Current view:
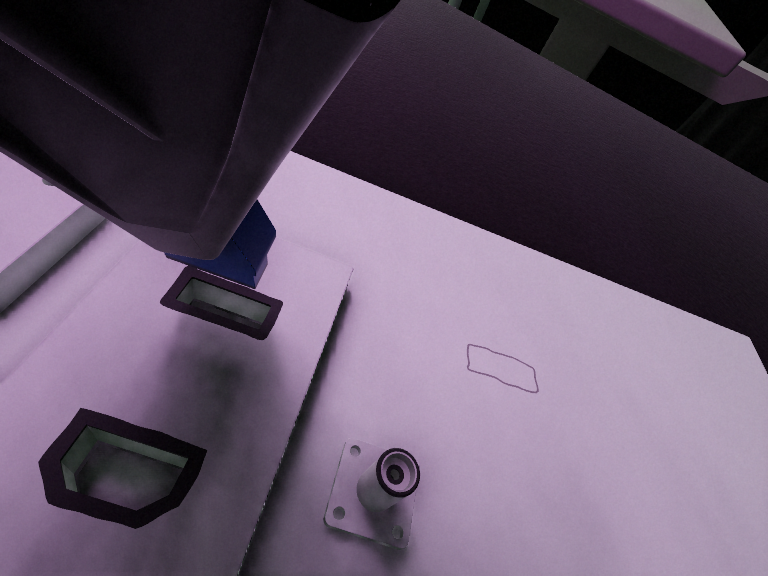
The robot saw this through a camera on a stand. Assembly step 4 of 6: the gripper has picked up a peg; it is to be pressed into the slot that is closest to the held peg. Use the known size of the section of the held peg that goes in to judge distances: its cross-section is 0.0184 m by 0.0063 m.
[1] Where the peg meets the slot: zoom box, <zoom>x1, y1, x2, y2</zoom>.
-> <zoom>80, 180, 300, 400</zoom>
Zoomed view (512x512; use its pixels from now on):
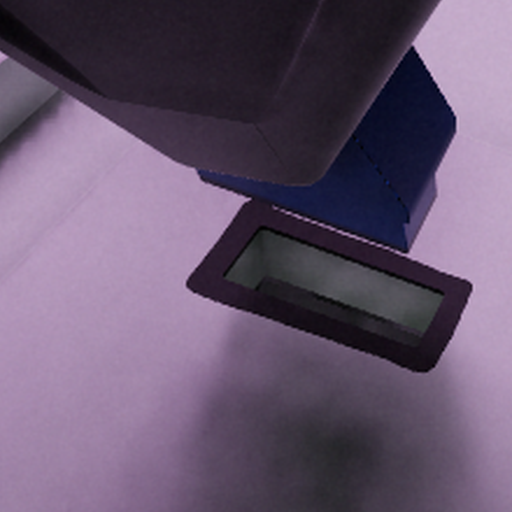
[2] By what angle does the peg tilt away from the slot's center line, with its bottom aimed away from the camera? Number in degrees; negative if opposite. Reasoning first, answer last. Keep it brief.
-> Bottom at (322, 188)
10 mm back along its center line: (303, 127)
If it were straight, that would be at (321, 106)
The difference has a component of 19.8 px toward the camera
At about 9.2 px/mm, that's 19.8 / 9.2 = 2.2 mm
Its upper end leans asin(2.2 / 10) = 13° that way, so its bottom points away from the camera
Answer: 13
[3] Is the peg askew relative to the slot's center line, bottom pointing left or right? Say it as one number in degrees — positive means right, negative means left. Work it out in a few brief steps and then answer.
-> Bottom at (322, 188)
10 mm back along its center line: (303, 127)
If it were straight, that would be at (321, 106)
The difference has a component of 17.5 px left
At about 13.85 px/mm, that's 17.5 / 13.85 = 1.3 mm
Its upper end leans asin(1.3 / 10) = 7° that way, so its bottom points right
Answer: 7
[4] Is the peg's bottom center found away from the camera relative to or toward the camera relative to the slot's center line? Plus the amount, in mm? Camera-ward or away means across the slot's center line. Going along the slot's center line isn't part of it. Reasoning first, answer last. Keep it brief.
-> Bottom at (322, 188), slot at (337, 285)
Gap along the axis ≈ 13.4 mm
Pushed straight in, it lands at (322, 277)
Its miss has a component of 8.0 px away from the camera
Scale that way ≈ 8.38 px/mm
Offset = 8.0 / 8.38 = 1.0 mm
Answer: away, 1.0 mm
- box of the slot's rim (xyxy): [219, 223, 447, 349]
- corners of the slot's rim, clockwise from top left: (260, 223), (447, 292), (417, 349), (219, 277)
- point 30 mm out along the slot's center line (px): (340, 53)
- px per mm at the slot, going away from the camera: 8.4
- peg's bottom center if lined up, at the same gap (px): (338, 197)
